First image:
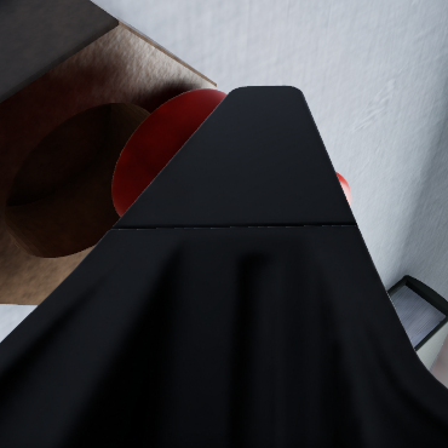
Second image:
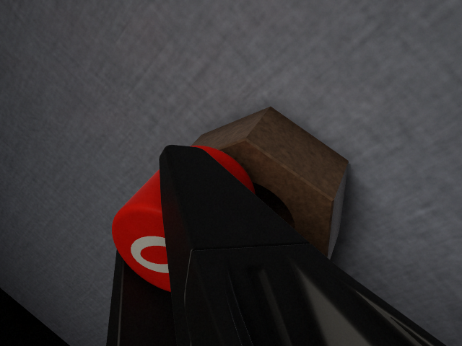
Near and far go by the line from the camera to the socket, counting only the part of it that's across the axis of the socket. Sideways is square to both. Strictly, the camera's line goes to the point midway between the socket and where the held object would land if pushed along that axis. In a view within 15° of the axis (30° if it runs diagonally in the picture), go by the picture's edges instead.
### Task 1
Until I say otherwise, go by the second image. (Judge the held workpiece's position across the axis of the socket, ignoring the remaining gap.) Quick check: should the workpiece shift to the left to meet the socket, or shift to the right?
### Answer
It should shift to the right.
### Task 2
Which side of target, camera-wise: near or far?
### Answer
Near.
